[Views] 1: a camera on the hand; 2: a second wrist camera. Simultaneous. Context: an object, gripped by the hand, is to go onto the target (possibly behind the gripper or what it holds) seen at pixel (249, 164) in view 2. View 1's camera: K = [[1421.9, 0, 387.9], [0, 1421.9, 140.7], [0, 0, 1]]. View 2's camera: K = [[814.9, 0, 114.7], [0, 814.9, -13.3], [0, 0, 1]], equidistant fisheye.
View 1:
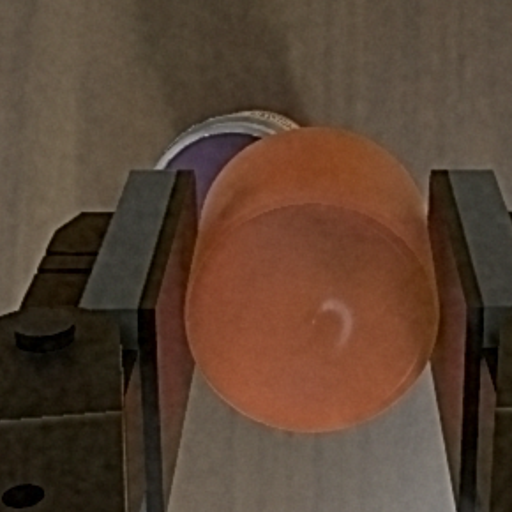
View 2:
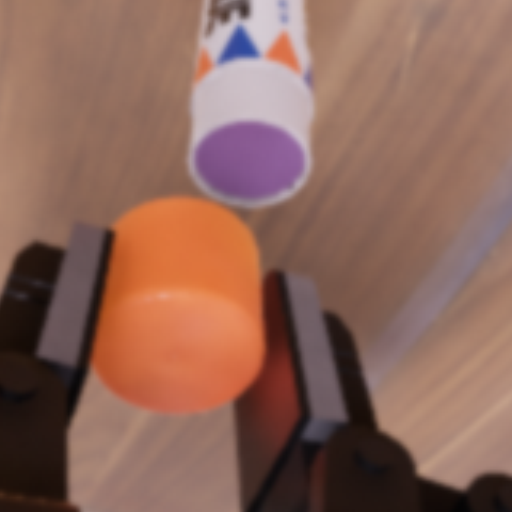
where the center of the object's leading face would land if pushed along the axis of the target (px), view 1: (314, 215)
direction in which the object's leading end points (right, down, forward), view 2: [0.09, -0.29, 0.95]
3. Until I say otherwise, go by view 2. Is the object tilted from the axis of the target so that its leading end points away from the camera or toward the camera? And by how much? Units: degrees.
away, 14.4°
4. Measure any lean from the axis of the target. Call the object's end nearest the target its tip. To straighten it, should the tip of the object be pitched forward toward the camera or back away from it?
The tip should be pitched forward toward the camera.
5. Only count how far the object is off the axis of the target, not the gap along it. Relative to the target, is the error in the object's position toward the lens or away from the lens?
Toward the lens
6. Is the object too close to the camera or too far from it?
Too close
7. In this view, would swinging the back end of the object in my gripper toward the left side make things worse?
No
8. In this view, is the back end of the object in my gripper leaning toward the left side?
No
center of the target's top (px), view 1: (231, 213)
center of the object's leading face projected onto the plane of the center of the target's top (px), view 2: (194, 149)
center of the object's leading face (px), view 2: (179, 262)
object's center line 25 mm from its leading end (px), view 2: (175, 359)
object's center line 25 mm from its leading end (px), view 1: (312, 322)
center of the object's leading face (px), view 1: (314, 236)
